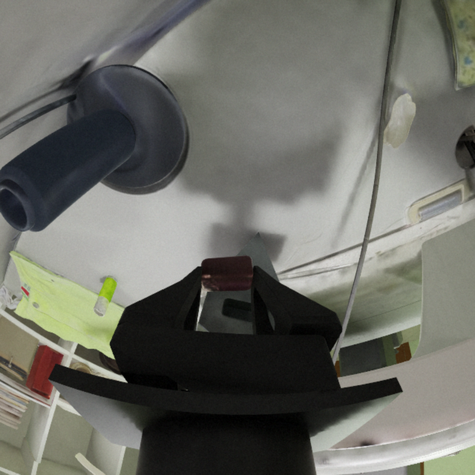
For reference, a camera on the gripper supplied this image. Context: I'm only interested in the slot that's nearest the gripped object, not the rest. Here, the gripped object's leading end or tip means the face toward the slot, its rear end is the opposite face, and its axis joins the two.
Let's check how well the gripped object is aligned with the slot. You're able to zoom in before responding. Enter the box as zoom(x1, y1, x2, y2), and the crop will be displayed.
zoom(120, 210, 280, 370)
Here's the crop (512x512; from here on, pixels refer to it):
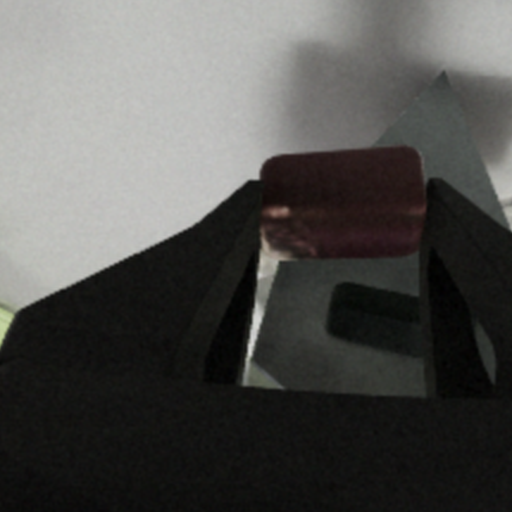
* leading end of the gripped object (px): (340, 232)
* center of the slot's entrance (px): (402, 323)
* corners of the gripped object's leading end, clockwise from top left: (267, 205), (413, 198), (418, 259), (266, 266)
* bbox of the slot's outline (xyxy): [321, 277, 478, 369]
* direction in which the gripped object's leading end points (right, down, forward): [0.03, 0.60, 0.80]
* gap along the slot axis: 22.4 mm
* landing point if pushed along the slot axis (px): (329, 285)
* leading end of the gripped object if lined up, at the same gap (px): (421, 273)

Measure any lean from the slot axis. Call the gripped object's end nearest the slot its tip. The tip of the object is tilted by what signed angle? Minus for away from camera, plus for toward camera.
-10°

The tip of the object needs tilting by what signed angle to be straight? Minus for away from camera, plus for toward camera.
+10°

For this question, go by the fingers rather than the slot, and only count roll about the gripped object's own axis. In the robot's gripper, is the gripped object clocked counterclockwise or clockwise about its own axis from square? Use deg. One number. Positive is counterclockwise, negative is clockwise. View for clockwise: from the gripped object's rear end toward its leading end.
4

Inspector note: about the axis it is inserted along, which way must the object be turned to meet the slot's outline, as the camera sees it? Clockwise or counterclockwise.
clockwise

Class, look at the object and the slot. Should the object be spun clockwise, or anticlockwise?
clockwise

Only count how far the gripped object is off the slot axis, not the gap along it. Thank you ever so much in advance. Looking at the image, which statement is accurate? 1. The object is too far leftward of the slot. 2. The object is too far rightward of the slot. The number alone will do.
1

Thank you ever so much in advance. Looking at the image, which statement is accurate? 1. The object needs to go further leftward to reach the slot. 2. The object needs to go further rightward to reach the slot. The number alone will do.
2

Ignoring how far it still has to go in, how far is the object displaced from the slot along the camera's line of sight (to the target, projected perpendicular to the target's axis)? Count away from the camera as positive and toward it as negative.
+4.3 mm

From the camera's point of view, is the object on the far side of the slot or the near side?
The far side
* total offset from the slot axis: 18.9 mm
